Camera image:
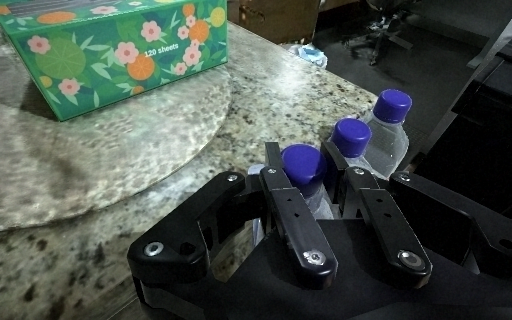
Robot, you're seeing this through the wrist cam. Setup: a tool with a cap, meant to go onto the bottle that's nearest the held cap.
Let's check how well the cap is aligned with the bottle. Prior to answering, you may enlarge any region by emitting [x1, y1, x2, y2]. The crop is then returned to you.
[230, 110, 350, 230]
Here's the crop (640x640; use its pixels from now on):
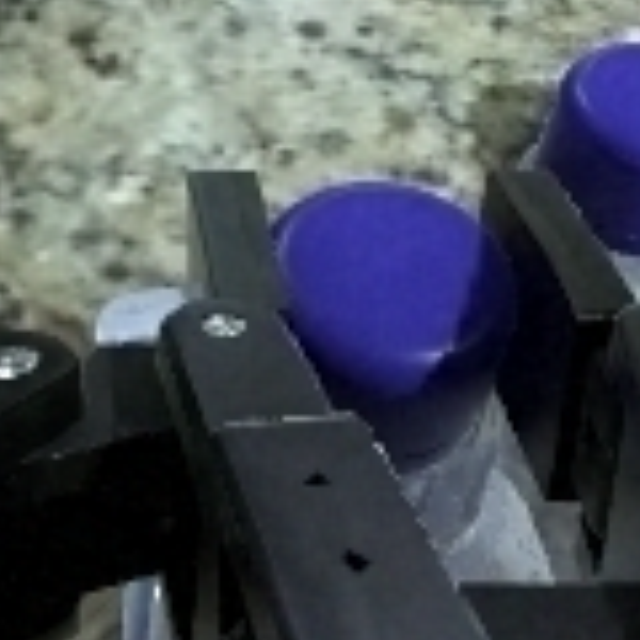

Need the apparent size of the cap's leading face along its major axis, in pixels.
248

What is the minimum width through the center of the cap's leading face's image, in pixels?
194

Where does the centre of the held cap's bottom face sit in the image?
(359, 374)

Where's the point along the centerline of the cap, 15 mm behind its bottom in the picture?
(382, 296)

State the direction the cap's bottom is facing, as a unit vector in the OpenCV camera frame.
[-0.05, 0.64, 0.77]

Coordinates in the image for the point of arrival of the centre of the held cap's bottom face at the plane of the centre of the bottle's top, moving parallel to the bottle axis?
(353, 397)

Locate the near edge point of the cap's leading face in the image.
(329, 472)

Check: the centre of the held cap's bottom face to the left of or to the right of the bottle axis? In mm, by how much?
6.7 mm left

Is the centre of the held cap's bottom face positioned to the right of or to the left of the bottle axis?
left

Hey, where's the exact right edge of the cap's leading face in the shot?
(480, 410)

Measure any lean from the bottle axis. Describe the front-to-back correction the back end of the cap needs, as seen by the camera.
Leaning away from the camera

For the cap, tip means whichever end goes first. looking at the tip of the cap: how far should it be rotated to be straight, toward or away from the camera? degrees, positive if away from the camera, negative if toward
-3°

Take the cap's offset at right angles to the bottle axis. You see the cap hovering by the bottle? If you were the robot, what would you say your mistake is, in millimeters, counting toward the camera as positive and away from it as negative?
+3.2 mm

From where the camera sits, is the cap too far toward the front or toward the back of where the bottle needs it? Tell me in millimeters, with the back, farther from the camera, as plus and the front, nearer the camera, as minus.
-3.2 mm

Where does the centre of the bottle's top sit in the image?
(412, 394)

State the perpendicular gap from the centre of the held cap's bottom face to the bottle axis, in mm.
7.4
